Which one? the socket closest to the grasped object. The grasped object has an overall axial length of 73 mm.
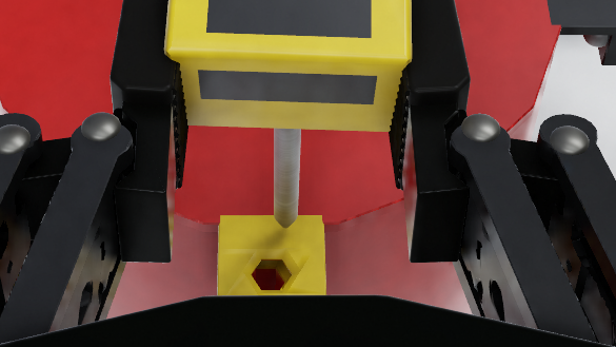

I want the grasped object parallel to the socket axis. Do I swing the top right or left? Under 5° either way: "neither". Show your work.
Lower end at (285, 224)
50 mm back along its center line: (288, 91)
If it were straight, that would be at (291, 36)
The difference has a component of 2.4 px left
At about 7.19 px/mm, that's 2.4 / 7.19 = 0.3 mm
Its top leans asin(0.3 / 50) = 0° that way
Final answer: neither

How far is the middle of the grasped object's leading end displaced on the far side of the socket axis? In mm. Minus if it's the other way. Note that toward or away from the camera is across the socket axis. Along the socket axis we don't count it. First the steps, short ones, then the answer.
Lower end at (285, 224), socket at (271, 270)
Gap along the axis ≈ 1.5 mm
Pushed straight in, it lands at (285, 229)
Its miss has a component of 41.4 px farther from the camera
Scale that way ≈ 5.21 px/mm
Offset = 41.4 / 5.21 = 7.9 mm
Final answer: 7.9

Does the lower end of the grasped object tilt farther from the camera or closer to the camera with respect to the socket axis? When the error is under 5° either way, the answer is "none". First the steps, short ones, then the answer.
If it were straight, the grasped object would be seen about 32° from end-on
It's seen about 21° from end-on
Its top leans 32 - 21 = 11° closer to the camera, so its lower end points farther from the camera
Final answer: farther
